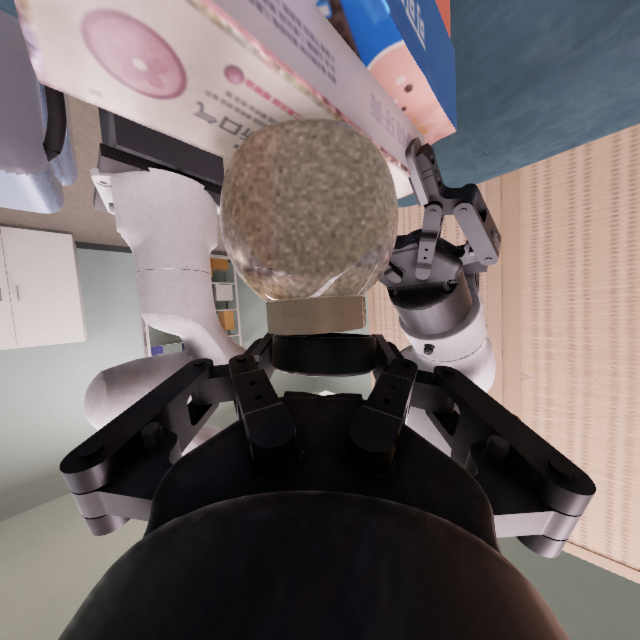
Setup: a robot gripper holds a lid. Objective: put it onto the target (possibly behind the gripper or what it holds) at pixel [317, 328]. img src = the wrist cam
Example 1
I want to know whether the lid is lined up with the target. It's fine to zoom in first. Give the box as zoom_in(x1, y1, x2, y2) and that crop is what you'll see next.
zoom_in(230, 250, 400, 420)
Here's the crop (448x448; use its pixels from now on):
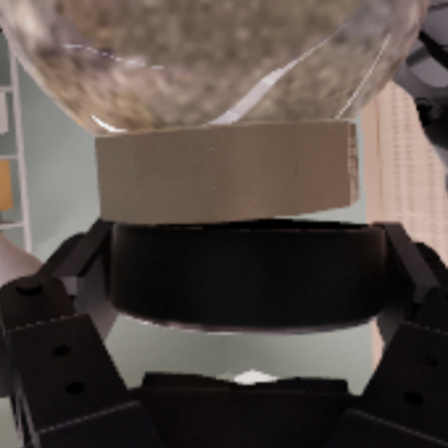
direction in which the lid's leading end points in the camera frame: [0.02, -1.00, 0.02]
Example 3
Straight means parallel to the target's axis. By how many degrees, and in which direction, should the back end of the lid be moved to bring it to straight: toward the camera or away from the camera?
5°, away from the camera
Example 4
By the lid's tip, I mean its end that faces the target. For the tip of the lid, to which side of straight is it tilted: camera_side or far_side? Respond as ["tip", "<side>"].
["tip", "far_side"]
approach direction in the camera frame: [-0.06, -1.00, -0.06]
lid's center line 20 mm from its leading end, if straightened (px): [253, 302]
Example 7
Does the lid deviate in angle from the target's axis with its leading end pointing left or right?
right
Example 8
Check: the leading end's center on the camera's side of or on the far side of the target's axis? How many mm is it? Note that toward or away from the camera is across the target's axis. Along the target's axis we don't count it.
Unclear from this view: probably between 9.0 mm to the camera's side and 16.0 mm to the far side. A closer look or another angle would help.
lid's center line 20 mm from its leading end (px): [246, 303]
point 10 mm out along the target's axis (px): [232, 249]
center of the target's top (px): [229, 205]
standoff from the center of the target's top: 5.3 mm
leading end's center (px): [248, 222]
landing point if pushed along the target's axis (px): [247, 200]
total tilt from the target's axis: 7 degrees
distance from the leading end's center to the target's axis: 11.0 mm
